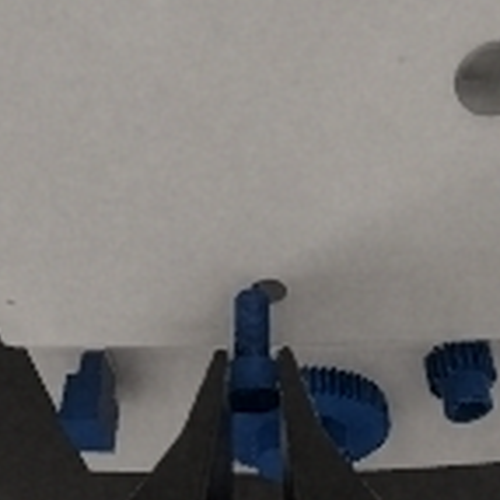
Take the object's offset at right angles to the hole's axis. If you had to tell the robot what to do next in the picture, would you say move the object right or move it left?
I'd say move it right.
